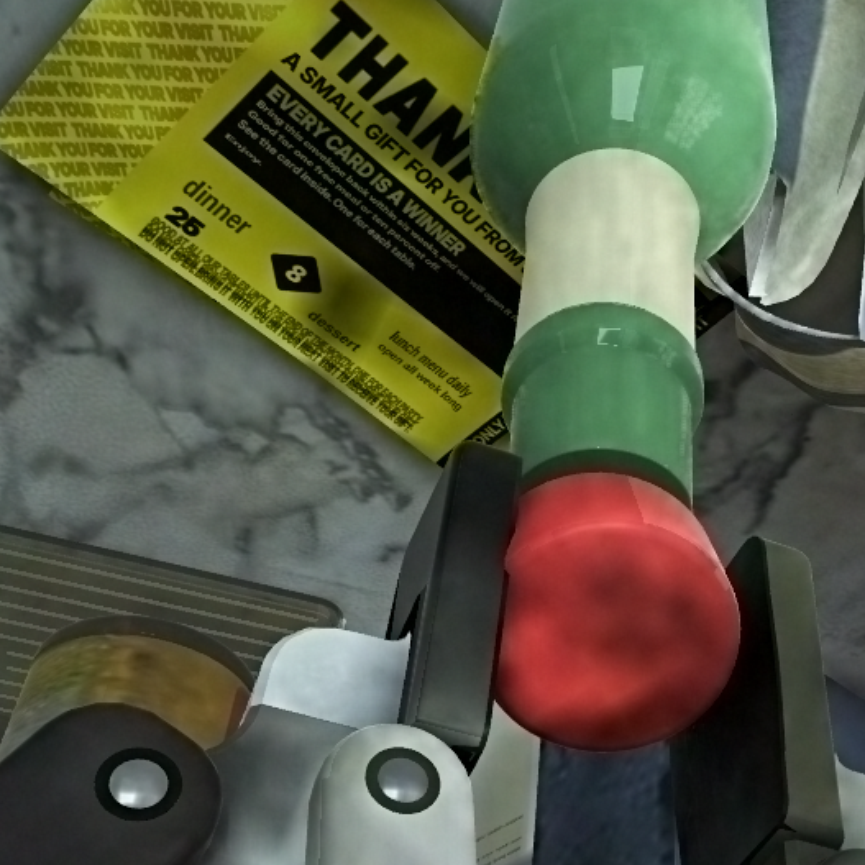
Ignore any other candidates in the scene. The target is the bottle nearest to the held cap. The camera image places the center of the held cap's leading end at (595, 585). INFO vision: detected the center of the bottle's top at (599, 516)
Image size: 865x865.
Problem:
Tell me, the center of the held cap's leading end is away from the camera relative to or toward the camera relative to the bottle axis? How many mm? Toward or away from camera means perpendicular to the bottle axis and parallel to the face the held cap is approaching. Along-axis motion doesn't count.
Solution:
toward, 0.3 mm
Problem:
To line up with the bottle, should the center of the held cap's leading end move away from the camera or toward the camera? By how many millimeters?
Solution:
away, 0.3 mm
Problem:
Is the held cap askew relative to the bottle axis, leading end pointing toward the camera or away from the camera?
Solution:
away
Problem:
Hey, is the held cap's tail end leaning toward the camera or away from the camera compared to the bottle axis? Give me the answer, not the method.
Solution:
toward
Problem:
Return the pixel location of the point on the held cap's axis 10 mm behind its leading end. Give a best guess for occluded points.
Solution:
(605, 629)
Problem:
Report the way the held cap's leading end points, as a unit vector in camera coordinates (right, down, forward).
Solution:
[-0.09, -0.37, 0.92]
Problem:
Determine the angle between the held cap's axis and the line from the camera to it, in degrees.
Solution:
26°
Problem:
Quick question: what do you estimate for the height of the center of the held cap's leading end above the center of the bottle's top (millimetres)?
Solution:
10.3 mm
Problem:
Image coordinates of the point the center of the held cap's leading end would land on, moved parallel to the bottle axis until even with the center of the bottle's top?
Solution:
(596, 514)
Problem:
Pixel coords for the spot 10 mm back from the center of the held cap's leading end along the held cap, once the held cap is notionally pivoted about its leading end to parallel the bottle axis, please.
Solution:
(594, 662)
